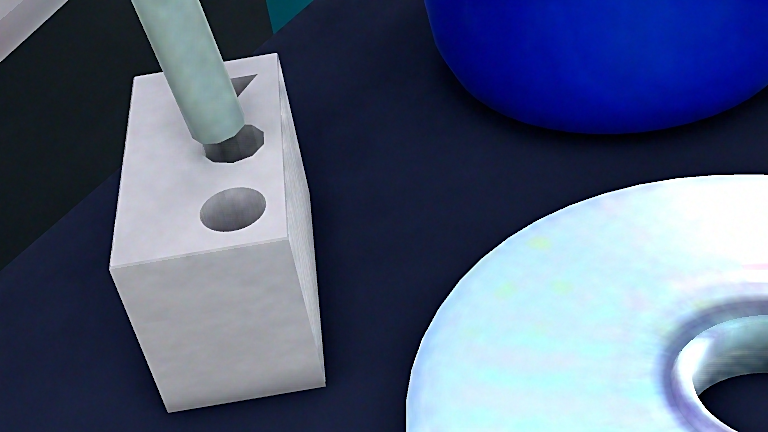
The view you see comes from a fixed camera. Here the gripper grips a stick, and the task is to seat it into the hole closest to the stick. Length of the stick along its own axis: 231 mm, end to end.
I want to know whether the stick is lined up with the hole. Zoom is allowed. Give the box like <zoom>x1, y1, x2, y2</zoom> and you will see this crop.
<zoom>70, 0, 330, 260</zoom>
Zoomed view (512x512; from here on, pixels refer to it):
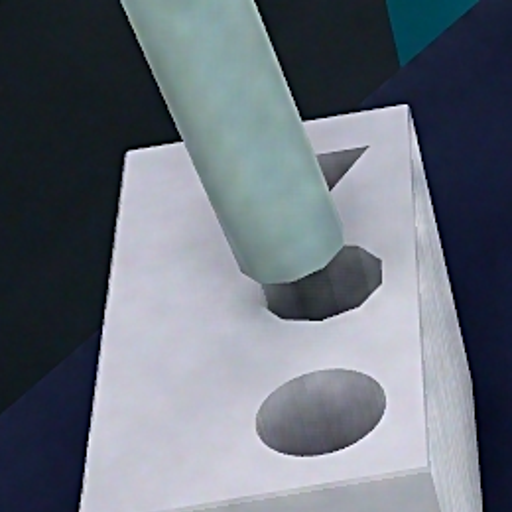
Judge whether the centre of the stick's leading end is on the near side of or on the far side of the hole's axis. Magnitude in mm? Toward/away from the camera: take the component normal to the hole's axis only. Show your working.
Bottom at [292, 249], hole at [320, 281]
Gap along the axis ≈ 6.7 mm
Pushed straight in, it lands at [305, 294]
Its miss has a component of 8.2 px to the near side
Scale that way ≈ 4.9 px/mm
Offset = 8.2 / 4.9 = 1.7 mm
So: 1.7 mm to the near side
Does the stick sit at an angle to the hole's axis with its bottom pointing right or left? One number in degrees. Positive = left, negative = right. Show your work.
Bottom at [292, 249]
20 mm back along its center line: [232, 106]
If it were straight, that would be at [251, 103]
The difference has a component of 18.7 px left
At about 9.16 px/mm, that's 18.7 / 9.16 = 2.0 mm
Its upper end leans asin(2.0 / 20) = 6° that way, so its bottom points right
So: -6
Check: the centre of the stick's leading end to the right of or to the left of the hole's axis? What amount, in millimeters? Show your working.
Bottom at [292, 249], hole at [320, 281]
Gap along the axis ≈ 6.7 mm
Pushed straight in, it lands at [305, 294]
Its miss has a component of 18.2 px left
Scale that way ≈ 8.5 px/mm
Offset = 18.2 / 8.5 = 2.1 mm
So: 2.1 mm left
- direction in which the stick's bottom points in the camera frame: [0.23, 0.73, 0.64]
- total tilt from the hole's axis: 6°
